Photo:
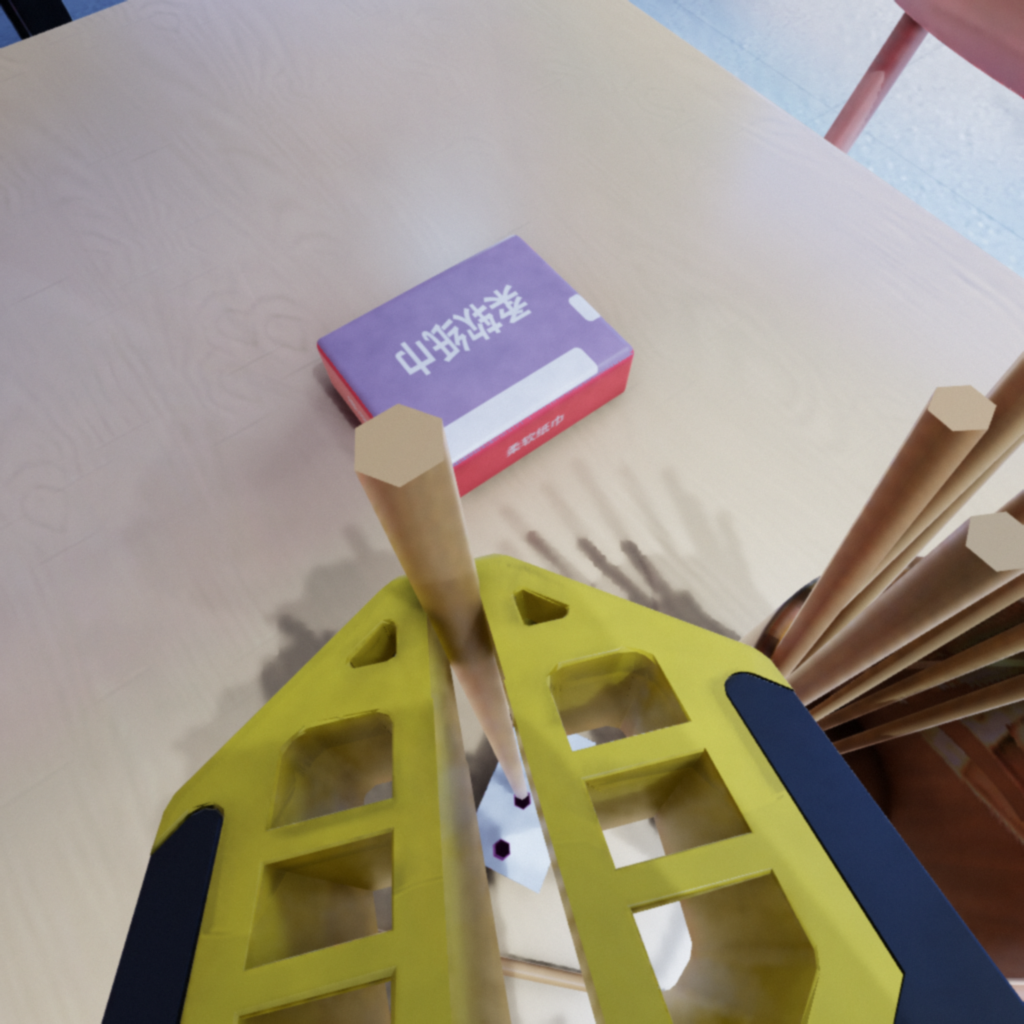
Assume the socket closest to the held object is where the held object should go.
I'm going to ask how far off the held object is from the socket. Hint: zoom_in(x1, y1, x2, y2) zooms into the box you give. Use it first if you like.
zoom_in(450, 750, 550, 850)
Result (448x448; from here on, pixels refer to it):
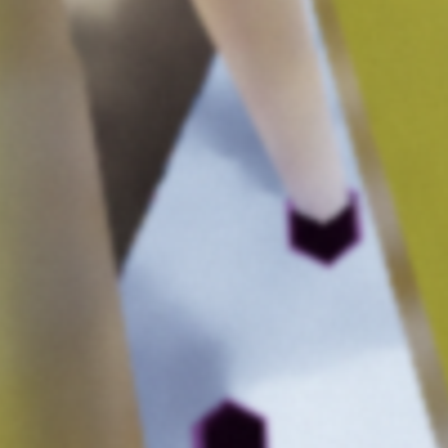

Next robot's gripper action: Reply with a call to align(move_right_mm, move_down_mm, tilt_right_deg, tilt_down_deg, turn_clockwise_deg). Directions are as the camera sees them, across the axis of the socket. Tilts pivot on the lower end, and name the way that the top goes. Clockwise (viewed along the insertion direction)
align(0.2, 2.1, 3, 4, 0)

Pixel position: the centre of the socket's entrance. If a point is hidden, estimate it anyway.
(324, 221)

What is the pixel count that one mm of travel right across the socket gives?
12.2

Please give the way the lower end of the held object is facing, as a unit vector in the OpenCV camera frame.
[0.05, 0.48, 0.87]

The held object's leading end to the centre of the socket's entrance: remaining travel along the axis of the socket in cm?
Can't tell exactly from nearly end-on: roughly 0.00 to 1.30 cm. A side view would help.

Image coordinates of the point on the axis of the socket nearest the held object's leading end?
(324, 220)

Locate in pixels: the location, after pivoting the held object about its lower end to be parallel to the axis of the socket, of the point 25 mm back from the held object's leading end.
(322, 176)

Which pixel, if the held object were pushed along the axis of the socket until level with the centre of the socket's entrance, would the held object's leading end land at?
(321, 193)
